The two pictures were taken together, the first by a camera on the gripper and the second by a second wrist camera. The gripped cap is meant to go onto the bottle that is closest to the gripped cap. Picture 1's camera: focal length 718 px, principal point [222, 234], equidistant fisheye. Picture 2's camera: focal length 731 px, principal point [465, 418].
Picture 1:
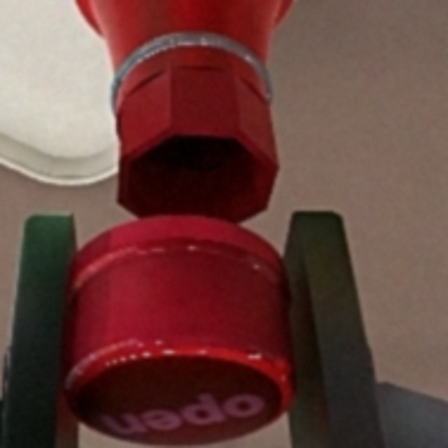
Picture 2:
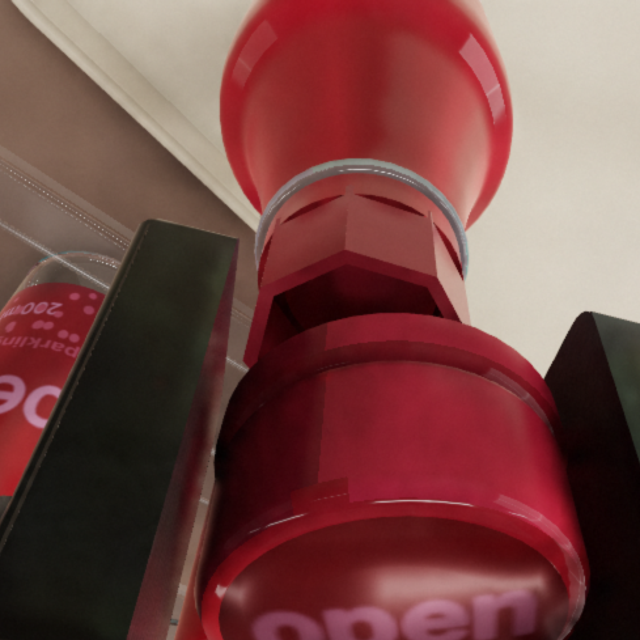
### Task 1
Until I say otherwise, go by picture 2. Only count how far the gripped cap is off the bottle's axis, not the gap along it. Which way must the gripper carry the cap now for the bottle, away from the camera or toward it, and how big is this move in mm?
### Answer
Away from the camera, 1.5 mm.

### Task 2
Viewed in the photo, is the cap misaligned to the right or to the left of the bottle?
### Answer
Right

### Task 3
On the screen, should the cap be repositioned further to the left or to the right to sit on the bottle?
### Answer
It should be repositioned further to the left.
